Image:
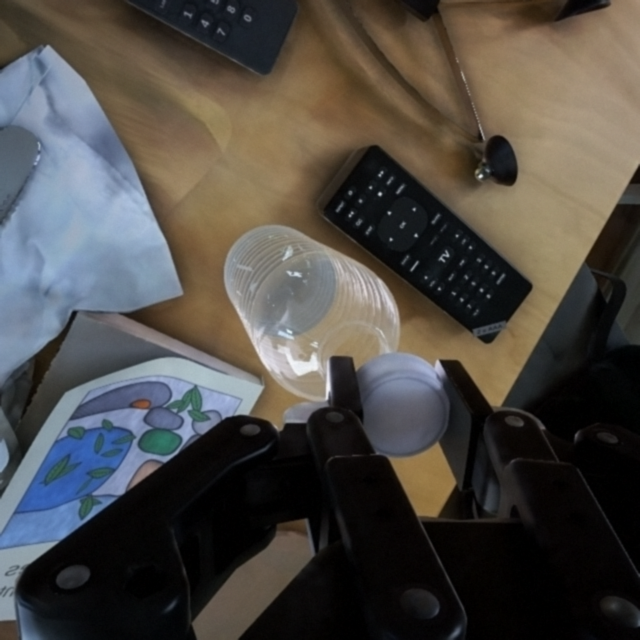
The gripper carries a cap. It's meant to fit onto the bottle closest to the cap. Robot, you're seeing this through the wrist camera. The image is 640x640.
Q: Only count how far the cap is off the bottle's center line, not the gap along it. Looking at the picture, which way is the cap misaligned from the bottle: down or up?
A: Up
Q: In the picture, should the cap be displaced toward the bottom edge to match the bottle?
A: Yes
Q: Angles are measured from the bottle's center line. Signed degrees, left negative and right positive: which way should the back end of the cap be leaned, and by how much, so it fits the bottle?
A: +13°
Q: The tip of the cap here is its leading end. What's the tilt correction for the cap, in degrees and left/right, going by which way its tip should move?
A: 13° left
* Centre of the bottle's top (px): [354, 357]
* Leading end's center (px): [394, 397]
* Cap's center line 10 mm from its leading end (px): [400, 413]
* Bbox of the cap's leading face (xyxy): [346, 352, 443, 439]
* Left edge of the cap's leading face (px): [345, 397]
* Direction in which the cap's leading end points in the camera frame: [-0.03, -0.32, 0.95]
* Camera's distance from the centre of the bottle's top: 20.8 cm
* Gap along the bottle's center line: 0.0442 m
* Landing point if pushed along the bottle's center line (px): [348, 351]
